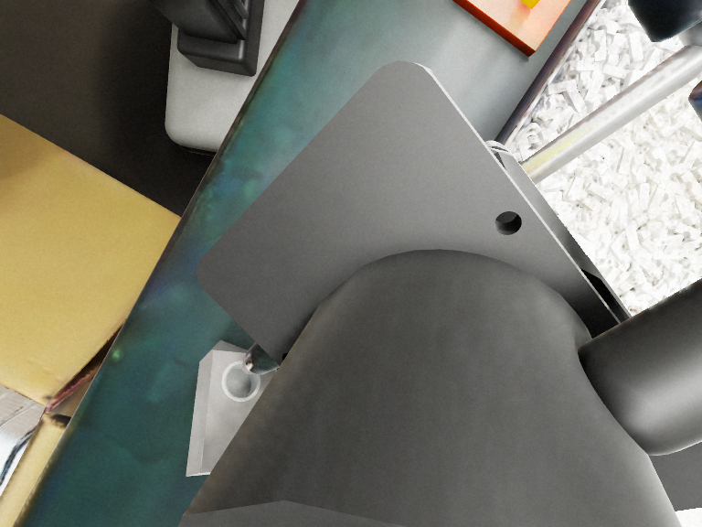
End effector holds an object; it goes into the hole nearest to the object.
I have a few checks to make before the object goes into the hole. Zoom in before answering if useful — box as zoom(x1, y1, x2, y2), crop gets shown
zoom(190, 310, 300, 420)
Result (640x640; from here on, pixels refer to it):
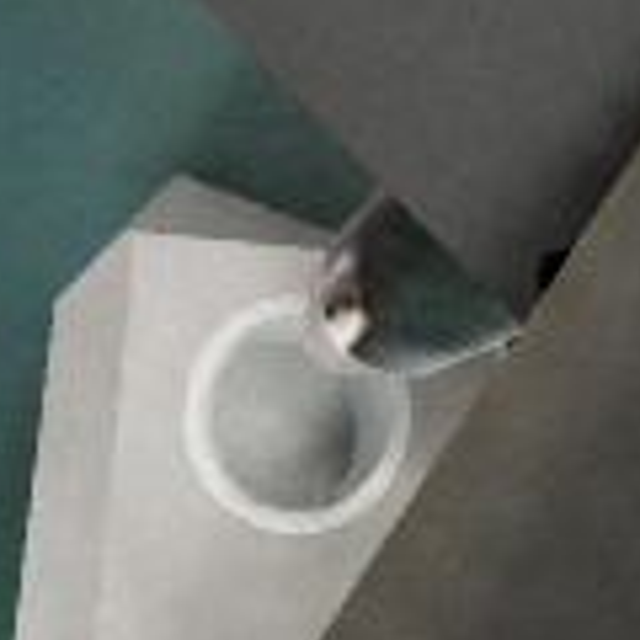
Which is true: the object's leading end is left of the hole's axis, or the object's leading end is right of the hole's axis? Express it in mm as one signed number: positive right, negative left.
1.6
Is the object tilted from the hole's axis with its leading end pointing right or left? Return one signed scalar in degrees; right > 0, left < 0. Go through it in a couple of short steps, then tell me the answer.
Leading end at [338, 333]
10 mm back along its center line: [392, 297]
If it were straight, that would be at [375, 308]
The difference has a component of 15.9 px right
At about 9.14 px/mm, that's 15.9 / 9.14 = 1.7 mm
Its back end leans asin(1.7 / 10) = 10° that way, so its leading end points left
Answer: -10
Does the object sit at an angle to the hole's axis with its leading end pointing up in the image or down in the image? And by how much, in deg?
9° down
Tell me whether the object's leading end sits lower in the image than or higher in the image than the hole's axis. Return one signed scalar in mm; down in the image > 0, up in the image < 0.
-7.8
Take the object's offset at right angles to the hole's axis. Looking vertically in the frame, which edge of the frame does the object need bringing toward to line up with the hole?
The bottom edge
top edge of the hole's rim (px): [317, 314]
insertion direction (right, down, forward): [-0.58, 0.46, 0.67]
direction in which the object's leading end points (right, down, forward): [-0.71, 0.53, 0.47]
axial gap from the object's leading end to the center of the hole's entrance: 3.1 mm
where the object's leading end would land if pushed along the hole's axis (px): [327, 341]
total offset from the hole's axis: 8.0 mm
